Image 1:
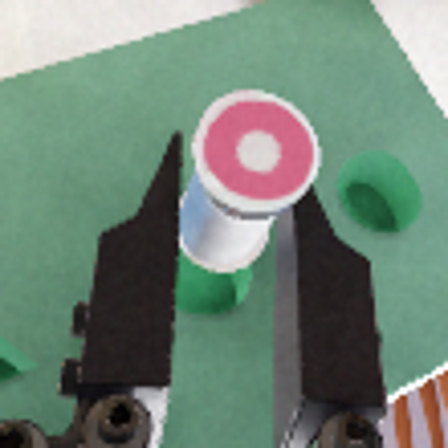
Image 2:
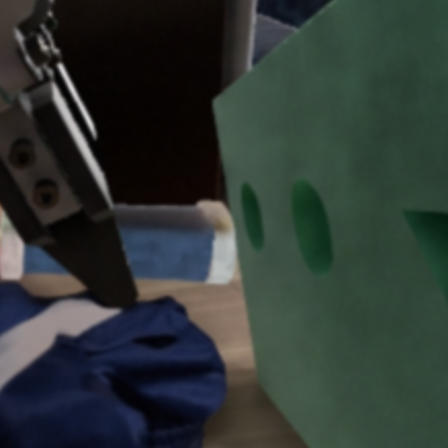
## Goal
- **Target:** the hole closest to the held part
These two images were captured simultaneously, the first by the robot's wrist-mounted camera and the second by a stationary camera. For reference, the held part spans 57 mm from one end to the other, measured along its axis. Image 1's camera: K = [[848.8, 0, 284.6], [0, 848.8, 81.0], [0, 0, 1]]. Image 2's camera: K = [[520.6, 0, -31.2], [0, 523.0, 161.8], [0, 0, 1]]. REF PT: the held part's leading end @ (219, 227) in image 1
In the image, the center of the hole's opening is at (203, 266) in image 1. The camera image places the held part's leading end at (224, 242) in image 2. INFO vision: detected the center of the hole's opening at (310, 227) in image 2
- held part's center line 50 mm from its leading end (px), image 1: (260, 154)
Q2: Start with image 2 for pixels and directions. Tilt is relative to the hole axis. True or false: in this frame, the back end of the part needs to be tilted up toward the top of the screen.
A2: False
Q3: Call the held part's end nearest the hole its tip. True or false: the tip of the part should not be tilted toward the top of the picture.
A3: False
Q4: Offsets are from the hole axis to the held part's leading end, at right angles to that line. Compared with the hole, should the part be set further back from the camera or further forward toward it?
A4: Further forward
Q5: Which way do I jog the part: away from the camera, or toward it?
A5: toward
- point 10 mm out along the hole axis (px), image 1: (209, 252)
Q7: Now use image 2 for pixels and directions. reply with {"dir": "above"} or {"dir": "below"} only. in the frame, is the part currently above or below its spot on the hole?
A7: {"dir": "below"}
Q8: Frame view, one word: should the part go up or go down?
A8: up
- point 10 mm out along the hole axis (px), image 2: (264, 231)
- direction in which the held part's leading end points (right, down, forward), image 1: [-0.21, 0.40, 0.89]
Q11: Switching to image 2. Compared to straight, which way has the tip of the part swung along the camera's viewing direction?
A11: Away from the camera
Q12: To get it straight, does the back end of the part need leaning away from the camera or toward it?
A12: Away from the camera
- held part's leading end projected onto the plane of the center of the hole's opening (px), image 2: (308, 234)
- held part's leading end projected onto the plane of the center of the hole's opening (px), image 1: (206, 257)
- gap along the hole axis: 19 mm
